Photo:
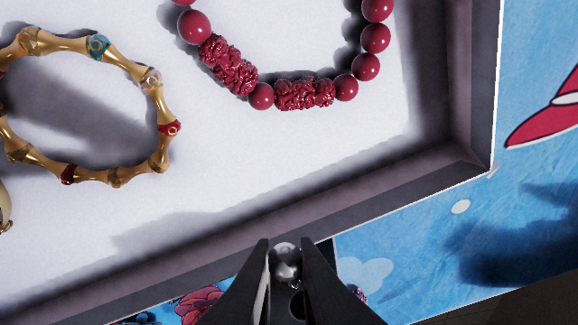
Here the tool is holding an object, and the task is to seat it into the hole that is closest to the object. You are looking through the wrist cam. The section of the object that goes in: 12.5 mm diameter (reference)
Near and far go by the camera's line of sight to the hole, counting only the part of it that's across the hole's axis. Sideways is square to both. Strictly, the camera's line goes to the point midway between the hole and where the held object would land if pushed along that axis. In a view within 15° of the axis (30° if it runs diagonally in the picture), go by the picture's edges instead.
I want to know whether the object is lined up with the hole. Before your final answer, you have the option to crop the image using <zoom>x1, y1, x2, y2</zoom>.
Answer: <zoom>250, 205, 370, 325</zoom>
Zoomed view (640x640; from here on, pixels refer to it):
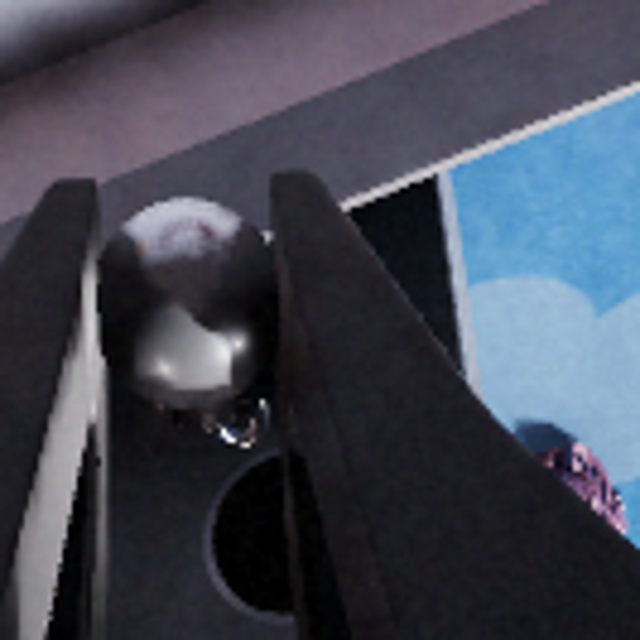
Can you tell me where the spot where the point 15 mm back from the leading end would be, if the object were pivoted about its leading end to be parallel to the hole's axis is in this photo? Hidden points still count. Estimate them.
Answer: (194, 324)
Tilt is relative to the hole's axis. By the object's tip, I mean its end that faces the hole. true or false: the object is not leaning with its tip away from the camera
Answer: true
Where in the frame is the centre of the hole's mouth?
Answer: (291, 530)
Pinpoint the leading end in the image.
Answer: (247, 445)
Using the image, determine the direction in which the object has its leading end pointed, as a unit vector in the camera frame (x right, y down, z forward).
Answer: [0.26, 0.82, 0.51]
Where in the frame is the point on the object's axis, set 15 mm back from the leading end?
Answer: (192, 313)
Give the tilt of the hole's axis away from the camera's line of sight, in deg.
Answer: 31
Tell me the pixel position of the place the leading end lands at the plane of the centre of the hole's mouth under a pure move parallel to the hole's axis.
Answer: (329, 633)
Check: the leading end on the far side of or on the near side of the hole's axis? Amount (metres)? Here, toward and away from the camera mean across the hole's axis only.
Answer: 0.0097 m to the near side
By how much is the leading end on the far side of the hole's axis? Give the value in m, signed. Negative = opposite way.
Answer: -0.0097
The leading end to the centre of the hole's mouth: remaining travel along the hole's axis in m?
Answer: 0.0288 m
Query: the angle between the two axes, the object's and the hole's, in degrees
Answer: 3
